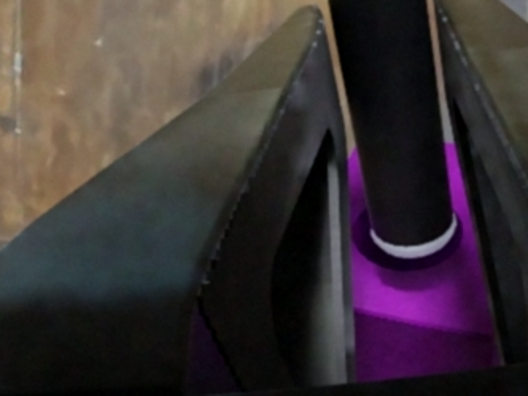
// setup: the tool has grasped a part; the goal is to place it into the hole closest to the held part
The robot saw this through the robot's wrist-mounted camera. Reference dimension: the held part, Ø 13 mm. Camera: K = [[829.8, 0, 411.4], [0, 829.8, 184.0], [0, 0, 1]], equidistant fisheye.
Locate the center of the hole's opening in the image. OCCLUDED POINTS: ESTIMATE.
[407, 230]
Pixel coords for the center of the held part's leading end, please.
[415, 237]
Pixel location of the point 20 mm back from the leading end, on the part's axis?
[398, 129]
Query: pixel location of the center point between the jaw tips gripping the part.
[384, 27]
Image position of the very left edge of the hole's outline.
[352, 232]
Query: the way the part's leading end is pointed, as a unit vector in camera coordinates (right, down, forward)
[0.12, 0.80, 0.58]
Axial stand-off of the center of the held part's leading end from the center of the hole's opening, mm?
7.7 mm
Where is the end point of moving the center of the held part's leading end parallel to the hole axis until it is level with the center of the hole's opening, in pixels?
[416, 271]
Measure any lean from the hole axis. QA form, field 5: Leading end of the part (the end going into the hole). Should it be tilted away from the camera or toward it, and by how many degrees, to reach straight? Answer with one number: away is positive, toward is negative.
5.2°
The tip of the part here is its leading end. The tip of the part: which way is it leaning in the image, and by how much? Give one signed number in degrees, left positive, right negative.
-5.7°
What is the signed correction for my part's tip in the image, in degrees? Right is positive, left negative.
-5.7°
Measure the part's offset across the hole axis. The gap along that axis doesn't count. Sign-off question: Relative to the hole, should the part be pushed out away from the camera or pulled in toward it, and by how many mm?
Out away from the camera, 9.6 mm
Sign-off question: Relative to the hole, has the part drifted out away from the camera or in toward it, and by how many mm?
In toward the camera, 9.6 mm
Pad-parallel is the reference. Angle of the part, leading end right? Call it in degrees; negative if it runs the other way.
-0.1
